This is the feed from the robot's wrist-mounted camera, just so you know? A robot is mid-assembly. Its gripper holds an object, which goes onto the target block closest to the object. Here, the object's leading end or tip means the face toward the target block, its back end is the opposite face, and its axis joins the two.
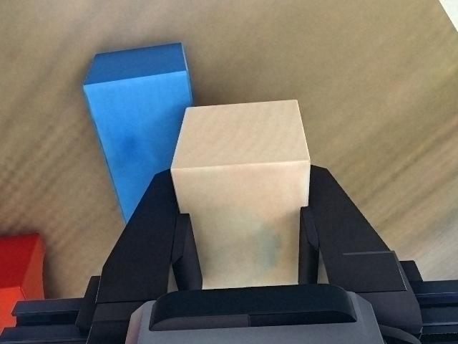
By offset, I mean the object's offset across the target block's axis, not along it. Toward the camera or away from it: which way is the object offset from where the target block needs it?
Away
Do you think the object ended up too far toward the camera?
No
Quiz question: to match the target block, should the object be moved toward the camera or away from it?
Toward it
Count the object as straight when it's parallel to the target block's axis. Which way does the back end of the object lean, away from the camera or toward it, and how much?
Away from the camera, 3 degrees.
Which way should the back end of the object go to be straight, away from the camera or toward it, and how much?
Toward the camera, 3 degrees.
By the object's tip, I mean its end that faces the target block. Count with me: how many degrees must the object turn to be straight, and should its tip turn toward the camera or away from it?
3 degrees, away from the camera.
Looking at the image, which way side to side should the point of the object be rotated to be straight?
Left
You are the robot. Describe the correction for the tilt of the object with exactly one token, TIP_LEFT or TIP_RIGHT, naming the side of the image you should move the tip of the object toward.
TIP_LEFT
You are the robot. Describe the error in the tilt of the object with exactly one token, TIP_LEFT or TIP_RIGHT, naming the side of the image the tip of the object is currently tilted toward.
TIP_RIGHT
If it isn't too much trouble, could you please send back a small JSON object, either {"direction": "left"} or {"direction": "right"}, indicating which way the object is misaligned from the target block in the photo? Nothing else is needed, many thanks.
{"direction": "right"}
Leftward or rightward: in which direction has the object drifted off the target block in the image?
Rightward
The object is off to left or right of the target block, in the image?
Right
